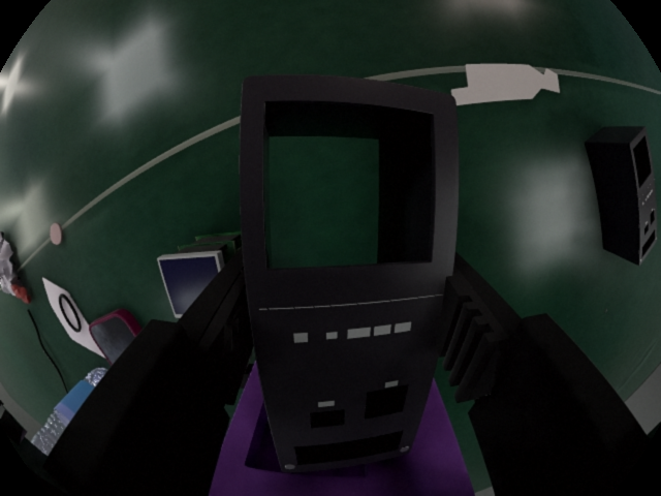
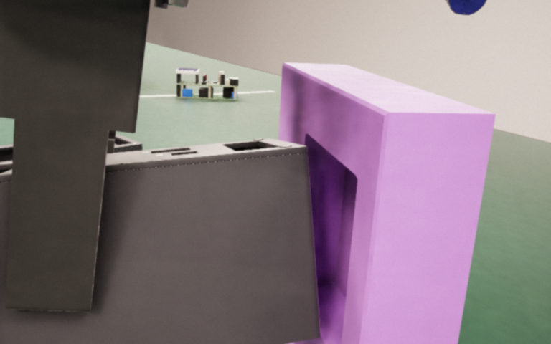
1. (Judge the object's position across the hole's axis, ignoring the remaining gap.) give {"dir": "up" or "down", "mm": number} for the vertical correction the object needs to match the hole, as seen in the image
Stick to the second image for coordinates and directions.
{"dir": "down", "mm": 3.7}
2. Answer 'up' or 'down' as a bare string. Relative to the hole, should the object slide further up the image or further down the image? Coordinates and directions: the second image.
down
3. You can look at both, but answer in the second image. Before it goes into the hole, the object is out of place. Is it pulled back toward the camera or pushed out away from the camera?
Pushed out
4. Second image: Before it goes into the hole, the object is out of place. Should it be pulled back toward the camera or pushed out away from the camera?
Pulled back
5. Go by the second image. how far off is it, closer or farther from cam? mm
farther, 8.4 mm
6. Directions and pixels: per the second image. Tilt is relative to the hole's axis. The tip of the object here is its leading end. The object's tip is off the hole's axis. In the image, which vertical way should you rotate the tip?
Down
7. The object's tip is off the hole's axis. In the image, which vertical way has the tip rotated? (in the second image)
Up
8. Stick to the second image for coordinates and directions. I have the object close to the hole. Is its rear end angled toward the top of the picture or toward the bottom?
Bottom
